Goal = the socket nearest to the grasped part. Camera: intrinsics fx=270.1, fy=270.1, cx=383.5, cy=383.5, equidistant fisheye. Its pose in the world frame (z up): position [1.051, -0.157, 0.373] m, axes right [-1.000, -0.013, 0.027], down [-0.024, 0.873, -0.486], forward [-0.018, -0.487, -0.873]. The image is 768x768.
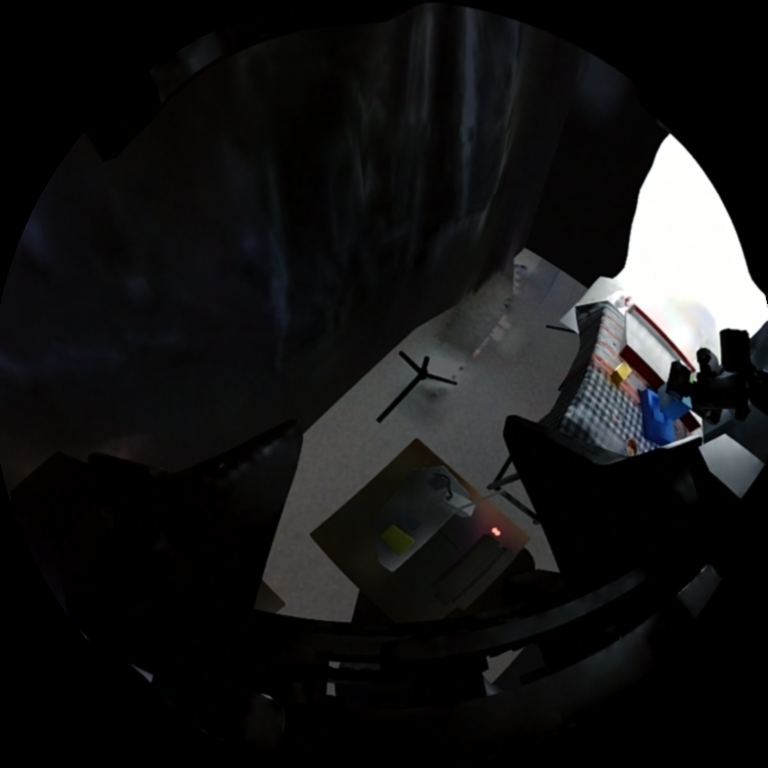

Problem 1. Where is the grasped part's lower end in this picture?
(666, 405)
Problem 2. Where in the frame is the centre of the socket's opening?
(660, 410)
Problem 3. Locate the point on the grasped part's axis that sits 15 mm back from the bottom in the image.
(670, 402)
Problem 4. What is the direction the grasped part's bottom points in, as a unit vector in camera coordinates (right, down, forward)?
[0.02, 0.53, 0.85]
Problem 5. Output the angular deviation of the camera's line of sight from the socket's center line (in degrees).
62.1
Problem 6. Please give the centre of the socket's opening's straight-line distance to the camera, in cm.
73.5 cm
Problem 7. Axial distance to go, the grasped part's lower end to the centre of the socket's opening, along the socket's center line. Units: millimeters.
Can't tell exactly from this far: about 0 to 72 mm. A closer look would help.
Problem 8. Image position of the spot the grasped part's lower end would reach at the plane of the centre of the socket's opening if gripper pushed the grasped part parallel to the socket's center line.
(658, 410)
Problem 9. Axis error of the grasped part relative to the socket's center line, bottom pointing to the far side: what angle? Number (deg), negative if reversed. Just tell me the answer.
2.1
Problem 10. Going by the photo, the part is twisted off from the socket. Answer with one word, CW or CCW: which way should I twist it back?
CCW
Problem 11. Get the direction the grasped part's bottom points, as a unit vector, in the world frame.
[-0.05, 0.05, -1.00]
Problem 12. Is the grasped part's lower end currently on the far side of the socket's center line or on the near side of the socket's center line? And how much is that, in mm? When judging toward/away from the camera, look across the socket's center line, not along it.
Can't tell exactly from this view: somewhere between 18 mm to the near side and 5 mm to the far side. A closer look or another angle would help.
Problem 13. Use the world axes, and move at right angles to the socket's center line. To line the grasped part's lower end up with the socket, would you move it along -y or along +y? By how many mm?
Can't tell exactly from this view: somewhere between 4 mm -y and 7 mm +y. A closer look or another angle would help.
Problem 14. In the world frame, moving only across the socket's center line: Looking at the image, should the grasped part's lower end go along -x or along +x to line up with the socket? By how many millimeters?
Can't tell exactly from this view: somewhere between 16 mm -x and 7 mm +x. A closer look or another angle would help.
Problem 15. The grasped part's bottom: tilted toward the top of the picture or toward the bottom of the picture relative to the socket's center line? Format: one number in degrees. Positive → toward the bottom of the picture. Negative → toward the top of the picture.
3.3
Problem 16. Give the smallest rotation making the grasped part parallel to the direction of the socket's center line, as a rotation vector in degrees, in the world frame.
[-3, -3, 0]
